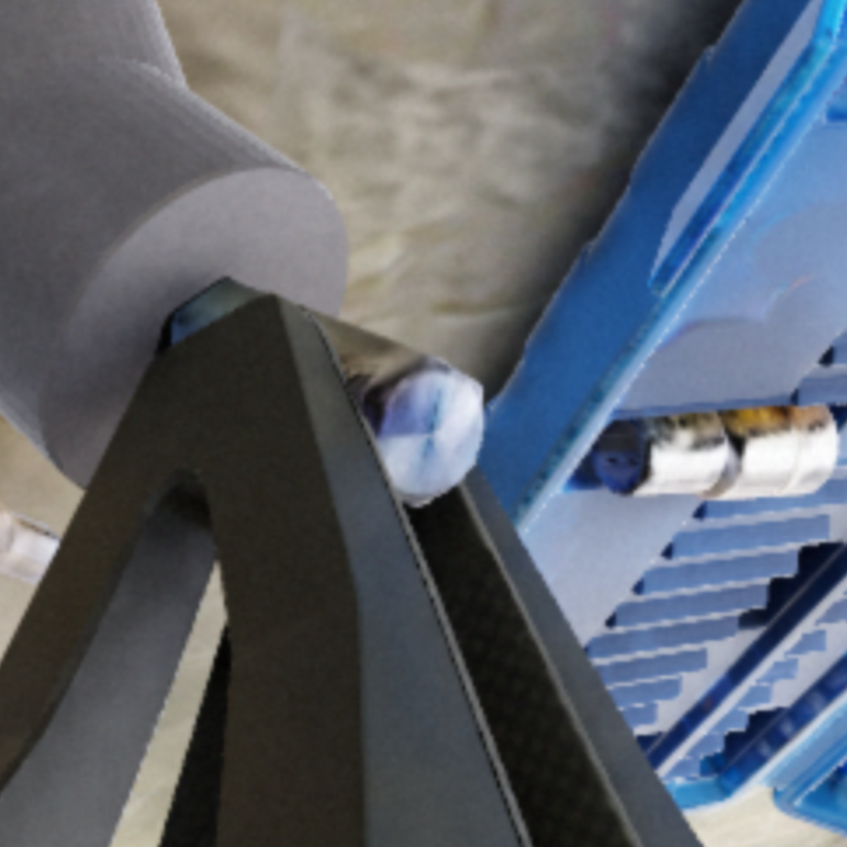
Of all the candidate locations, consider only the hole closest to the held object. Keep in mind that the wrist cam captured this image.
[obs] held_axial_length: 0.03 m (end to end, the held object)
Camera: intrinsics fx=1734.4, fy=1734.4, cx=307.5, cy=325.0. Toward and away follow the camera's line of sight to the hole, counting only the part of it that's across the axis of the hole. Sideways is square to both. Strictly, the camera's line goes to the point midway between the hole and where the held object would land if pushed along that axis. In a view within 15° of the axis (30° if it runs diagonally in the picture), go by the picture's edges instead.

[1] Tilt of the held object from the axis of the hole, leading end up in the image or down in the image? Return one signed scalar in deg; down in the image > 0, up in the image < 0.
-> +8
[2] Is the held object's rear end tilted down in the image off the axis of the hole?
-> No
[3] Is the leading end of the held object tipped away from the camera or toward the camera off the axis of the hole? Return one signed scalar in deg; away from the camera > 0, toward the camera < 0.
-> +22
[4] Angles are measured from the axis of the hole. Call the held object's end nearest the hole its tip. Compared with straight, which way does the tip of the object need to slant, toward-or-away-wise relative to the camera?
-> Toward the camera
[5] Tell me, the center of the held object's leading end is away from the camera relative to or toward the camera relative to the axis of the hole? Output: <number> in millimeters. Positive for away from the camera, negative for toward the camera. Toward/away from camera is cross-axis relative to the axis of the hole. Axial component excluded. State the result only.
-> -0.7
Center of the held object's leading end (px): (220, 342)
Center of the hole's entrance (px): (206, 339)
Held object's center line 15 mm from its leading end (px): (316, 384)
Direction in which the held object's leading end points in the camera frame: [-0.53, -0.21, 0.82]
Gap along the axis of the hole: 1.9 mm
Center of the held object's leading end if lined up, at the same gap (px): (220, 350)
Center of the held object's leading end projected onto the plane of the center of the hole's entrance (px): (206, 331)
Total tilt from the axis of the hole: 24 degrees
